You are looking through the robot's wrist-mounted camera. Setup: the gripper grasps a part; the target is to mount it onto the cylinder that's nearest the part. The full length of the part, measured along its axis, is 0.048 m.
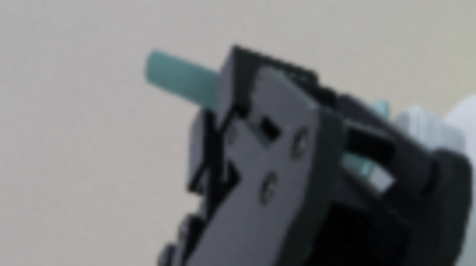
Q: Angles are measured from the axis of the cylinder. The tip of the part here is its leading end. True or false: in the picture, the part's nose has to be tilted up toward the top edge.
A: False

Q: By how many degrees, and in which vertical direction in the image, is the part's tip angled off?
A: 2° up

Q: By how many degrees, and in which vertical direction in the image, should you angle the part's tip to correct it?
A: 2° down
